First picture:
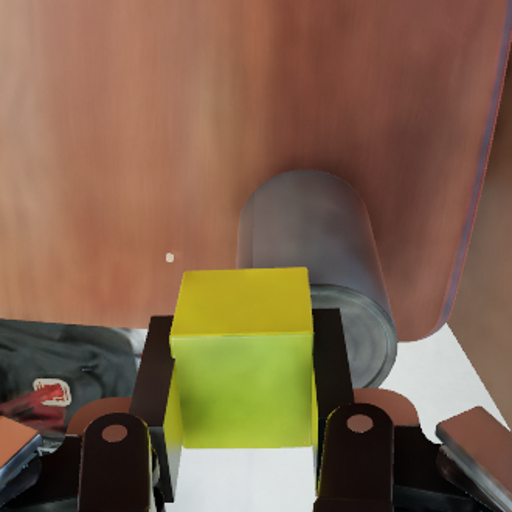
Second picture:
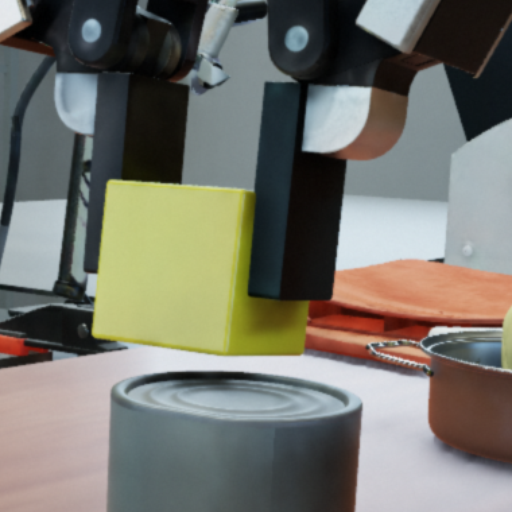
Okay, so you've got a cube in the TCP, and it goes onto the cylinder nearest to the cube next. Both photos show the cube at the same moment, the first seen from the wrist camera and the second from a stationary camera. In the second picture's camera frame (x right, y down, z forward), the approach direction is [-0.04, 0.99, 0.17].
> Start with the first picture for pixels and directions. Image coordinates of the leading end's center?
(248, 323)

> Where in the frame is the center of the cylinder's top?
(314, 352)

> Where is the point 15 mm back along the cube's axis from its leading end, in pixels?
(246, 358)

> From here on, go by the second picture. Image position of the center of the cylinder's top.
(236, 398)

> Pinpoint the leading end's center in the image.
(199, 347)

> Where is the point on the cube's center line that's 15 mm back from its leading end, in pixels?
(207, 266)

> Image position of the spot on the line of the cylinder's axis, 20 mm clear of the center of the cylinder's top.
(242, 282)

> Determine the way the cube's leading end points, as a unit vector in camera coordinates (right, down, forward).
[-0.10, 0.99, 0.07]

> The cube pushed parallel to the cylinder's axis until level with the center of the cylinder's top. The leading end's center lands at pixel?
(197, 374)

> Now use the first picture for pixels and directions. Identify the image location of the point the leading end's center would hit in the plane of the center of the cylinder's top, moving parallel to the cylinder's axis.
(248, 310)

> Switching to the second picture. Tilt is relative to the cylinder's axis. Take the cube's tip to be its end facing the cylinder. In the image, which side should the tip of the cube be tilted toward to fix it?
Right

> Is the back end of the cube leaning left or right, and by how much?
Right, 3°

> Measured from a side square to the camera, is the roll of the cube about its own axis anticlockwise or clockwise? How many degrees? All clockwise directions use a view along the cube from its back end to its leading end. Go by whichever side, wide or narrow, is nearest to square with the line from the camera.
30° clockwise

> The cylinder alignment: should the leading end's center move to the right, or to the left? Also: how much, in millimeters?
7.0 mm right

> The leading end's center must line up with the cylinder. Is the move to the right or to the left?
right

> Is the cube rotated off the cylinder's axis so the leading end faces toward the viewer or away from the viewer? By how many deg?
6° toward

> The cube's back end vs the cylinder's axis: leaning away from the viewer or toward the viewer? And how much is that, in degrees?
6° away

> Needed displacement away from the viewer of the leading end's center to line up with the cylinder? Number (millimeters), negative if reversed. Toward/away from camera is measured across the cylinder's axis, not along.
-20.5

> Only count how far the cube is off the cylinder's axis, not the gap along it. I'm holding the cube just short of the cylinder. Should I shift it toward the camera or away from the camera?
I should shift it toward the camera.

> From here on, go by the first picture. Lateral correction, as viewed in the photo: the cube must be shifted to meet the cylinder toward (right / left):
Right
